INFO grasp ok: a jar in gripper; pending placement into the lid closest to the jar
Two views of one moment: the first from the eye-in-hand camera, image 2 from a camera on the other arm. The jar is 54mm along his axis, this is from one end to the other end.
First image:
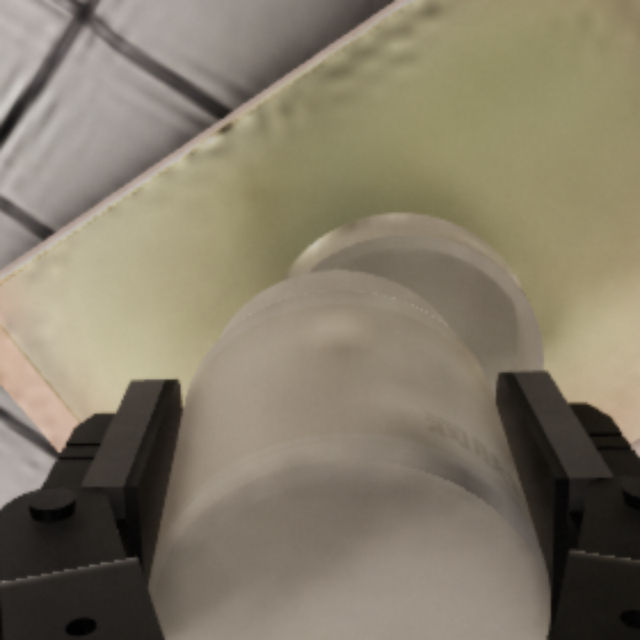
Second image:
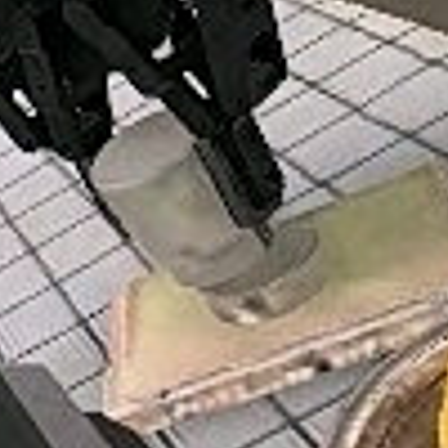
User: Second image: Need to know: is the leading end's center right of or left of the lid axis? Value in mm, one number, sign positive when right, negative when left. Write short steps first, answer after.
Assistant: Leading end at (222, 250), lid at (255, 259)
Gap along the axis ≈ 5.6 mm
Pushed straight in, it lands at (229, 262)
Its miss has a component of 23.8 px left
Scale that way ≈ 2.81 px/mm
Offset = 23.8 / 2.81 = 8.5 mm
Answer: -8.5
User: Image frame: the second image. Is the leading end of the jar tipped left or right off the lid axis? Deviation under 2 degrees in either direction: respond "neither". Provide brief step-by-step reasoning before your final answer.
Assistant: Leading end at (222, 250)
50 mm back along its center line: (150, 151)
If it were straight, that would be at (156, 145)
The difference has a component of 8.0 px left
At about 2.82 px/mm, that's 8.0 / 2.82 = 2.8 mm
Its tail end leans asin(2.8 / 50) = 3° that way, so its leading end points right
Answer: Right
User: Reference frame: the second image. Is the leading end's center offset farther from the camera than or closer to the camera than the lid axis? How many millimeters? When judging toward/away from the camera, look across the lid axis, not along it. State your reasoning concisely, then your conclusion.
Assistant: The second image: leading end at (222, 250), lid at (255, 259)
The first image: leading end at (336, 386), lid at (403, 367)
Let g be the gap along the axis, d the offset away from the second image's camera, and s the offset to the right in the second image
s ≈ -8.5 mm
In the second image it looks 8.4 mm out along the axis: 0.89 g + 0.46 d = 8.4
In the first image it looks 1.0 mm out along the axis: 0.44 g - 0.75 d - 0.5 s = 1.0
Solving: g = 5.5 mm, d = 7.6 mm
Answer: Farther, 7.6 mm
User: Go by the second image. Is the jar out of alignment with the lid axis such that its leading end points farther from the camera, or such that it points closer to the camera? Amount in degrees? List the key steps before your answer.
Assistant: If it were straight, the jar would be seen about 64° from end-on
It's seen about 61° from end-on
Its tail end leans 64 - 61 = 3° closer to the camera, so its leading end points farther from the camera
Answer: Farther, 3 degrees
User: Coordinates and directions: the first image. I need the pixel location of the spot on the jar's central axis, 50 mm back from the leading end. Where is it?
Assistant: (347, 605)
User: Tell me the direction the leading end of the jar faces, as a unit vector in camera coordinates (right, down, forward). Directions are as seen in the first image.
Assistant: [0.02, -0.38, 0.92]
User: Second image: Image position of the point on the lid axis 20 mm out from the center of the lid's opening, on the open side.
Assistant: (229, 217)
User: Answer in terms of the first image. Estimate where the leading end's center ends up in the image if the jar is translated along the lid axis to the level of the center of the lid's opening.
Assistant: (335, 371)
